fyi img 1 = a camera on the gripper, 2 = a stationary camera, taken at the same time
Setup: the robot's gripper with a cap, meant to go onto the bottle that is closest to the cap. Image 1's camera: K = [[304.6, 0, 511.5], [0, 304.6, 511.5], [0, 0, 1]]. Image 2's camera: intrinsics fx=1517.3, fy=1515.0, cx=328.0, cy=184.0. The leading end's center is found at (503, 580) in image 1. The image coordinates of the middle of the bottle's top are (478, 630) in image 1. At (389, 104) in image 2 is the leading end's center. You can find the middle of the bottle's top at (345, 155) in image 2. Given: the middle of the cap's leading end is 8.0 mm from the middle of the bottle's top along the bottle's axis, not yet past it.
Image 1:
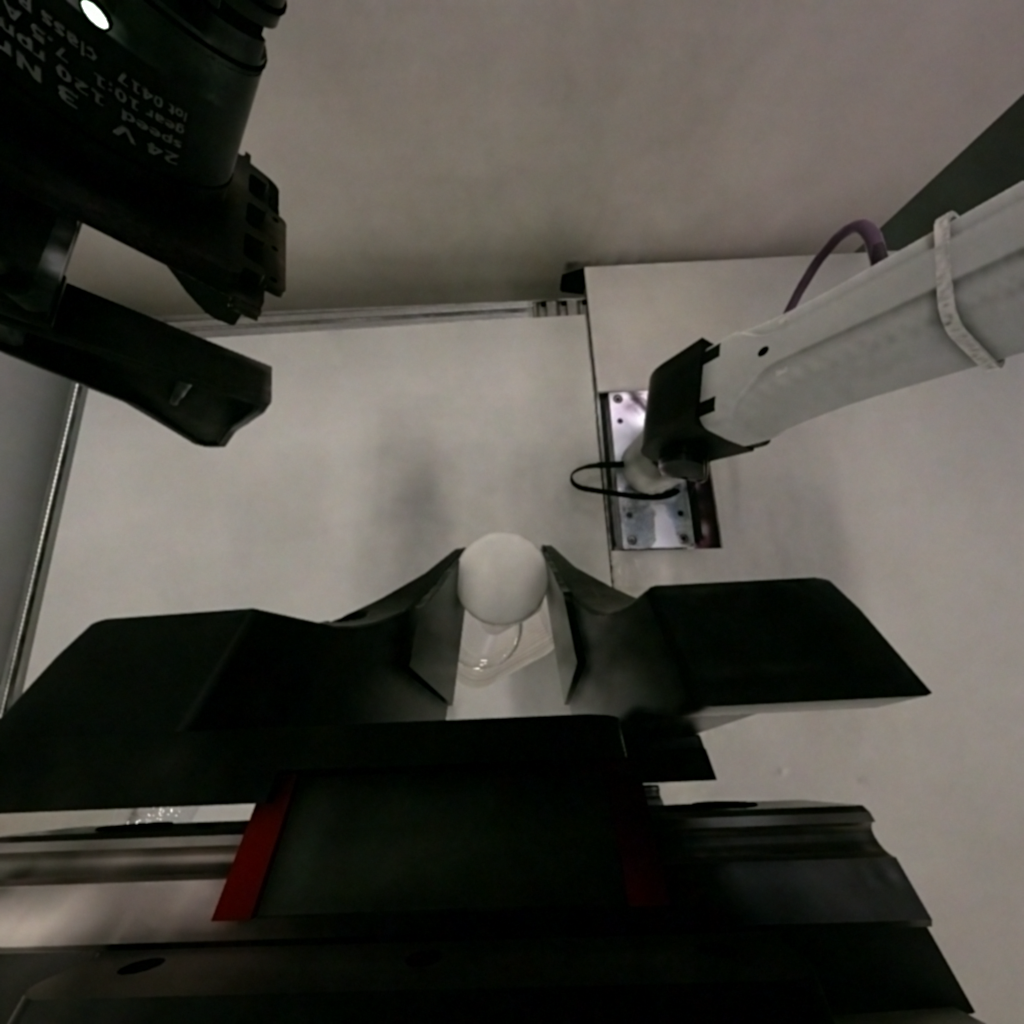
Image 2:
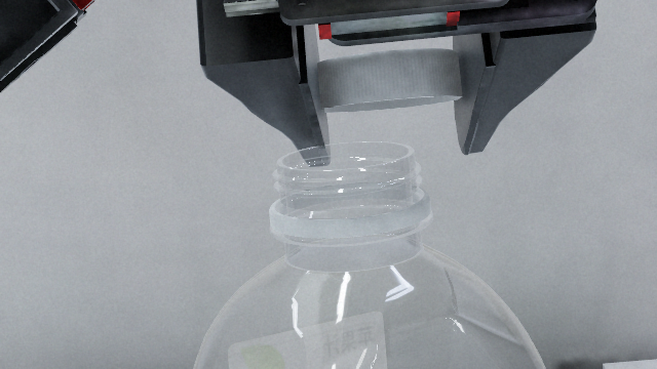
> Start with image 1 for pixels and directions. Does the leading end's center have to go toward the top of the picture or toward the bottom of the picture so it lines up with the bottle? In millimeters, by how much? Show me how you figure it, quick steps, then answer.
Leading end at (503, 580), bottle at (478, 630)
Gap along the axis ≈ 8.0 mm
Pushed straight on, it lands at (504, 579)
Its miss has a component of 51.4 px toward the top of the picture
Scale that way ≈ 2.23 px/mm
Offset = 51.4 / 2.23 = 23.0 mm
=> 23.0 mm down

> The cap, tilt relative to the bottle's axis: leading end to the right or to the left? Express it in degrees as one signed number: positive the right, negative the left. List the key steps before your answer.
Leading end at (503, 580)
10 mm back along its center line: (501, 575)
If it were straight, that would be at (501, 581)
The difference has a component of 0.3 px to the left
At about 2.41 px/mm, that's 0.3 / 2.41 = 0.1 mm
Its tail end leans asin(0.1 / 10) = 1° that way, so its leading end points to the right
=> 1

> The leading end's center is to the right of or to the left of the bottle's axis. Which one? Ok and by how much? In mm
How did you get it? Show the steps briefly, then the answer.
Leading end at (503, 580), bottle at (478, 630)
Gap along the axis ≈ 8.0 mm
Pushed straight on, it lands at (504, 579)
Its miss has a component of 24.9 px to the right
Scale that way ≈ 2.14 px/mm
Offset = 24.9 / 2.14 = 11.6 mm
=> 11.6 mm right

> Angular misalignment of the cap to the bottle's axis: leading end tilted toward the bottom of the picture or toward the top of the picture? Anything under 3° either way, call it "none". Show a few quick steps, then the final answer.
Leading end at (503, 580)
10 mm back along its center line: (501, 575)
If it were straight, that would be at (501, 581)
The difference has a component of 5.7 px toward the top of the picture
At about 2.46 px/mm, that's 5.7 / 2.46 = 2.3 mm
Its tail end leans asin(2.3 / 10) = 13° that way, so its leading end points toward the bottom of the picture
=> Down
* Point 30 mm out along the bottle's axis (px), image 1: (467, 648)
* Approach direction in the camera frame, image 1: [0.02, 0.17, 0.98]
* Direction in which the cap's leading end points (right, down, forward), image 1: [0.04, 0.39, 0.92]
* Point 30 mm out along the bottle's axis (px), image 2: (334, 36)
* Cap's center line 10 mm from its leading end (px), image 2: (385, 67)
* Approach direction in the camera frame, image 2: [0.09, 0.97, 0.22]
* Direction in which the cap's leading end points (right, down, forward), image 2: [0.09, 1.00, -0.01]
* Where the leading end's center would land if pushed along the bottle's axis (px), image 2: (391, 134)

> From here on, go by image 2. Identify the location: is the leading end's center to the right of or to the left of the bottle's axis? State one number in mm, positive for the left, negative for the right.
-12.4
